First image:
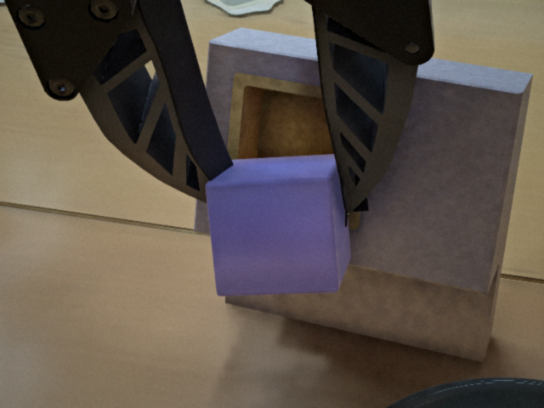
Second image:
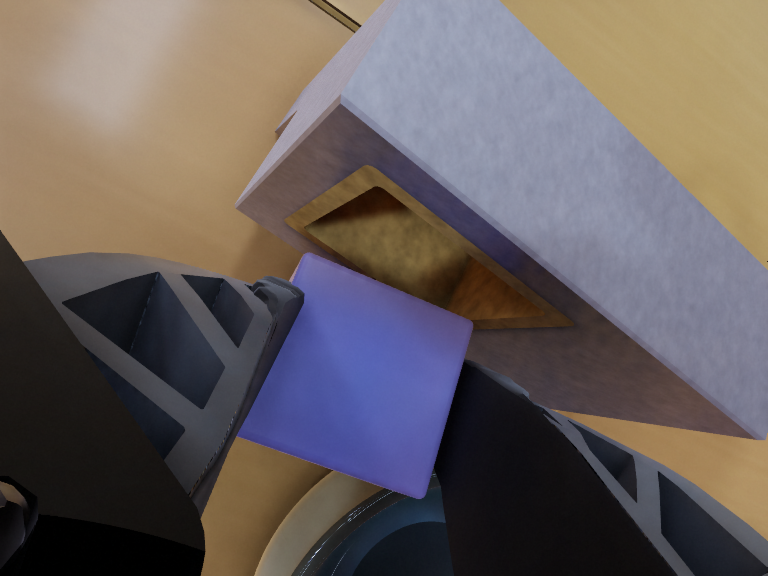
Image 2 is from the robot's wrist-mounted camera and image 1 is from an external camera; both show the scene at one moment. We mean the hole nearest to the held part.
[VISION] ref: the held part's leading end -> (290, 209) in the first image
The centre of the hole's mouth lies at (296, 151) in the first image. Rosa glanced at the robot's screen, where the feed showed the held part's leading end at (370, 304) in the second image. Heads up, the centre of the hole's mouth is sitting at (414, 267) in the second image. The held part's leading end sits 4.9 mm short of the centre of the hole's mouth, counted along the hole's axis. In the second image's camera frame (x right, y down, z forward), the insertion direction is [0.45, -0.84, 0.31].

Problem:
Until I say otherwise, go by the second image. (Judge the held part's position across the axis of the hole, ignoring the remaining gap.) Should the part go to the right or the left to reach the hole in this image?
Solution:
The right

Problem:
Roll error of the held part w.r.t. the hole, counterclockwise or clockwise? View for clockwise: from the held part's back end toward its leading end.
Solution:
Counterclockwise

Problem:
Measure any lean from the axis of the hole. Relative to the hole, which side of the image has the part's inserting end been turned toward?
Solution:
Left

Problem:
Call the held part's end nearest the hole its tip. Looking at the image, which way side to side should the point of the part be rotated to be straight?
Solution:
Right

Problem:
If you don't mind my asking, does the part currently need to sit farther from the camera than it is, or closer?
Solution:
closer

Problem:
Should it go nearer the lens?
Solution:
Yes

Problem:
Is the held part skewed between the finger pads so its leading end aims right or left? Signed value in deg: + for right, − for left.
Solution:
0

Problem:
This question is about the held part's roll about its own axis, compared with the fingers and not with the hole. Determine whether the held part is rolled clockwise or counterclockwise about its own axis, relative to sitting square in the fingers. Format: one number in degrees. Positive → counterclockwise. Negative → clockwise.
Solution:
-1
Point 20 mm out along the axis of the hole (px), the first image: (272, 171)
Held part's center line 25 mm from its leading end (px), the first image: (274, 234)
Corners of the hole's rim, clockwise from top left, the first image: (244, 84), (362, 105), (348, 217), (234, 194)
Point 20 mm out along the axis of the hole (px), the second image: (355, 379)
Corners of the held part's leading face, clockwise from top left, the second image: (306, 248), (476, 321), (416, 345), (282, 290)
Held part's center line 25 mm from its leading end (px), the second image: (321, 440)
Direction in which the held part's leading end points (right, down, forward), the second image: [0.31, -0.89, 0.32]
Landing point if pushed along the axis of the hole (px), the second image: (382, 281)
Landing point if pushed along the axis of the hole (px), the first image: (296, 203)
